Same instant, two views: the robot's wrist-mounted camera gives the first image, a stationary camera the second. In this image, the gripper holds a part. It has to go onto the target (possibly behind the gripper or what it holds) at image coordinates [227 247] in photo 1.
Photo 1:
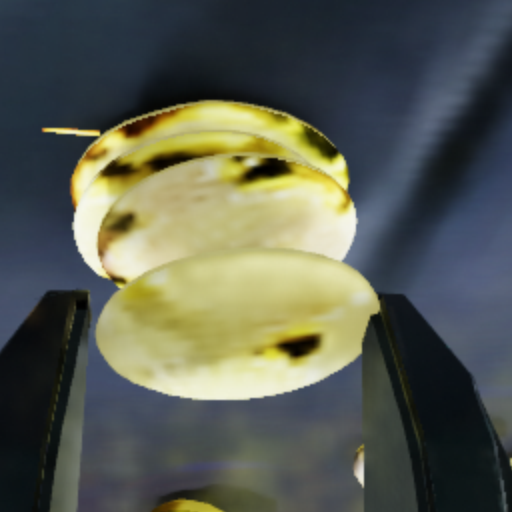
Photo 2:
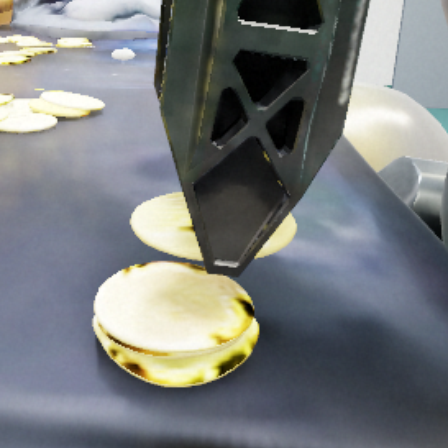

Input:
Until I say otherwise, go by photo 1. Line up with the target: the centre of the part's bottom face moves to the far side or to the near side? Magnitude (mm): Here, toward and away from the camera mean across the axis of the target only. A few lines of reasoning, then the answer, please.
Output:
Photo 1: leading end at x=238, y=315, target at x=227, y=247
Photo 2: leading end at x=212, y=229, target at x=175, y=295
Let g be the gap along the axis, d the offset away from photo 1's camera, and s the offset to the right in photo 1
s ≈ 0.4 mm
In photo 1 it looks 8.1 mm out along the axis: 0.83 g + 0.56 d = 8.1
In photo 2 it looks 7.3 mm across the axis (right is positive): -0.99 d + 0.16 s = 7.3
Solving: g = 14.7 mm, d = -7.3 mm
Answer: 7.3 mm to the far side

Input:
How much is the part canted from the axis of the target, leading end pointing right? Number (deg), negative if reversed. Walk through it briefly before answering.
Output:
Leading end at x=238, y=315
10 mm back along its center line: x=246, y=392
If it were straight, that would be at x=247, y=391
The difference has a component of 1.1 px left
At about 8.91 px/mm, that's 1.1 / 8.91 = 0.1 mm
Its tail end leans asin(0.1 / 10) = 1° that way, so its leading end points right
Answer: 1
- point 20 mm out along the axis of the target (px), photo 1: x=243, y=384
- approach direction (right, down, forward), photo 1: [-0.14, -0.84, 0.52]
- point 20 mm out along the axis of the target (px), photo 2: x=177, y=206
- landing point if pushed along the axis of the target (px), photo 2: x=210, y=293
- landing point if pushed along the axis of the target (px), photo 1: x=226, y=214
